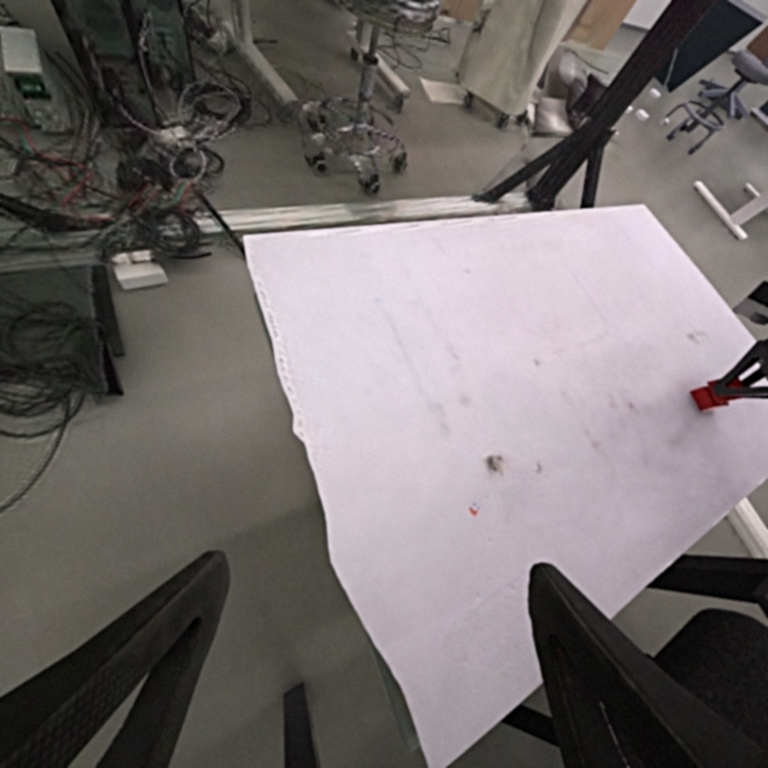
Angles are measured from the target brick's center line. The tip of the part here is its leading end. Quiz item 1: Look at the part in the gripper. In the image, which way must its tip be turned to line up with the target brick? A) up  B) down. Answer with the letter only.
B

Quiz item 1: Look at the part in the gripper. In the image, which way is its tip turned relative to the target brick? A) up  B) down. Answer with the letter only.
A

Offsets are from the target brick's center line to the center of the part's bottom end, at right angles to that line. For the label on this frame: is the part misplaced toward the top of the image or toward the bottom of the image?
Top

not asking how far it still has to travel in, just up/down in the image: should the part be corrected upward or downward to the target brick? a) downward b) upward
a
